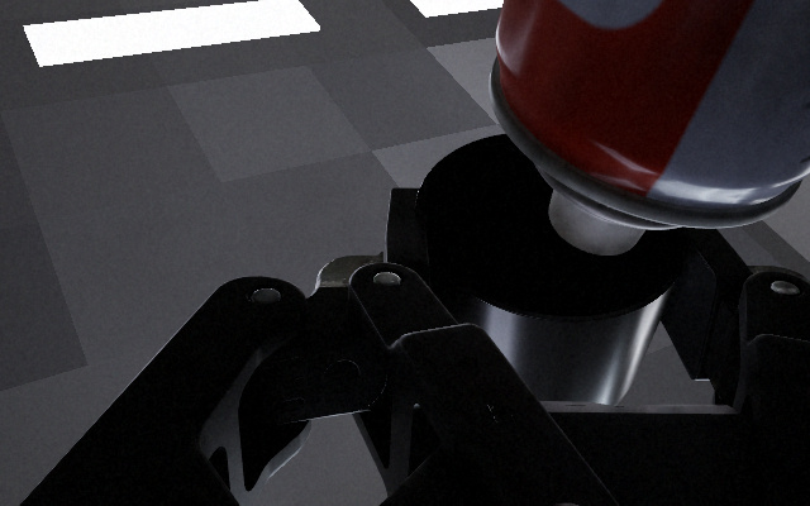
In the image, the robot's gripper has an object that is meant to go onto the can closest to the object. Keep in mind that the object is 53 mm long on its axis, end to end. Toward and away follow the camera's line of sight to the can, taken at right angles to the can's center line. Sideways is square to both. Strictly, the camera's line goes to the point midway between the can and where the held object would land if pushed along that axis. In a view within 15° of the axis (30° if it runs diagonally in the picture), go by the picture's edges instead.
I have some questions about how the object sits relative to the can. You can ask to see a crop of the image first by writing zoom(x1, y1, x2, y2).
zoom(360, 60, 770, 470)
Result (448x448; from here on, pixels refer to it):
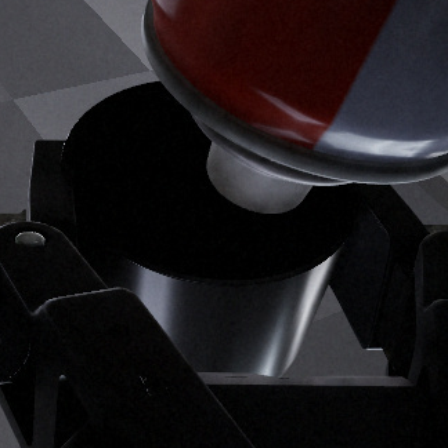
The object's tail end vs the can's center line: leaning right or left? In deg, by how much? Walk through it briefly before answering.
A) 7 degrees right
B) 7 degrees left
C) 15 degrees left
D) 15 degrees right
Leading end at (208, 168)
50 mm back along its center line: (172, 334)
If it were straight, that would be at (139, 334)
The difference has a component of 29.6 px right
At about 4.64 px/mm, that's 29.6 / 4.64 = 6.4 mm
Its tail end leans asin(6.4 / 50) = 7° that way, so its leading end points left
Final answer: A
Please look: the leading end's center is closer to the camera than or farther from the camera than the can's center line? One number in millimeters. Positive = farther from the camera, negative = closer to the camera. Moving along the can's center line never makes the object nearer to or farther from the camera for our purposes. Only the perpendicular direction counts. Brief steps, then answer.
Leading end at (208, 168), can at (254, 180)
Gap along the axis ≈ 7.3 mm
Pushed straight on, it lands at (221, 137)
Its miss has a component of 26.5 px farther from the camera
Scale that way ≈ 3.63 px/mm
Offset = 26.5 / 3.63 = 7.3 mm
Final answer: 7.3
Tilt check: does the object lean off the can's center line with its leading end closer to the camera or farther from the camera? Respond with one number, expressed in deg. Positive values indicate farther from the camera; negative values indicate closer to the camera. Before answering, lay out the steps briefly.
Leading end at (208, 168)
50 mm back along its center line: (172, 334)
If it were straight, that would be at (139, 334)
The difference has a component of 12.7 px farther from the camera
At about 3.5 px/mm, that's 12.7 / 3.5 = 3.6 mm
Its tail end leans asin(3.6 / 50) = 4° that way, so its leading end points closer to the camera
Final answer: -4
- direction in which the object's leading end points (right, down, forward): [0.03, -0.69, -0.72]
